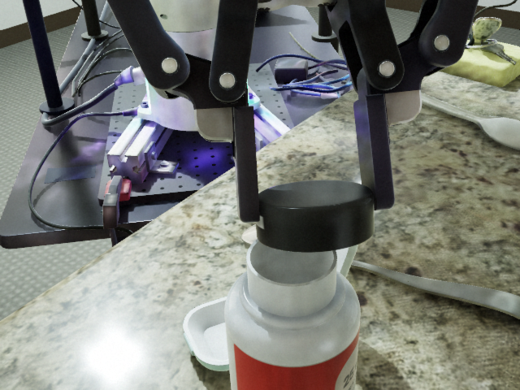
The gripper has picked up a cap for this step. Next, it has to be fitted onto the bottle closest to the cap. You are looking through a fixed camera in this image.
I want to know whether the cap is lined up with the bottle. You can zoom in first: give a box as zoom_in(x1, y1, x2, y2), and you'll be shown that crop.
zoom_in(170, 120, 440, 390)
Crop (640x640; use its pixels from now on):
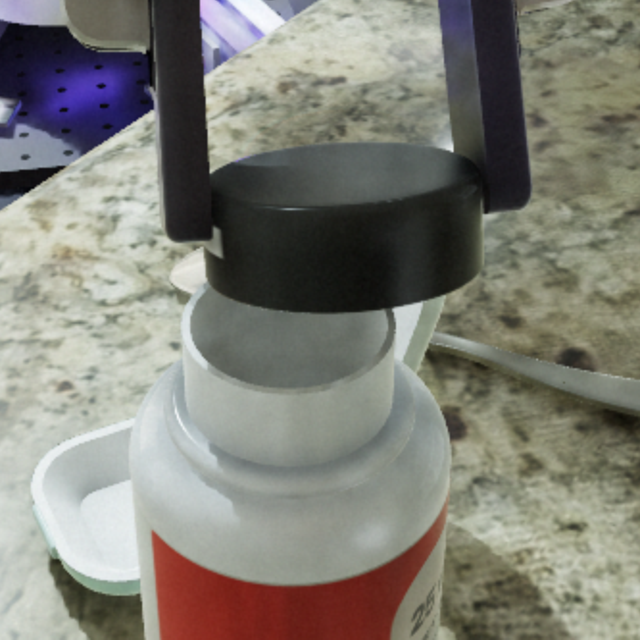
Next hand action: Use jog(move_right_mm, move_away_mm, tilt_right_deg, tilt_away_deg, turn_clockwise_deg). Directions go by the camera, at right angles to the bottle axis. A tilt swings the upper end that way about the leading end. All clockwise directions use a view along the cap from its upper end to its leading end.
jog(-8.1, -1.0, 4, -19, 0)
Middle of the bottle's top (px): (287, 322)
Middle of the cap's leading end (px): (343, 268)
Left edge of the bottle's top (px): (180, 320)
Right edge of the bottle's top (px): (396, 323)
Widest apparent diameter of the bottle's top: 213 px
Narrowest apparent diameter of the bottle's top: 135 px
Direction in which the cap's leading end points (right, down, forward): [0.08, 0.97, 0.24]
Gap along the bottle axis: 0.009 m
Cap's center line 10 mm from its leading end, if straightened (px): (345, 211)
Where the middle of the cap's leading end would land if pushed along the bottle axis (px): (342, 318)
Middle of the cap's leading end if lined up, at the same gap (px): (287, 271)
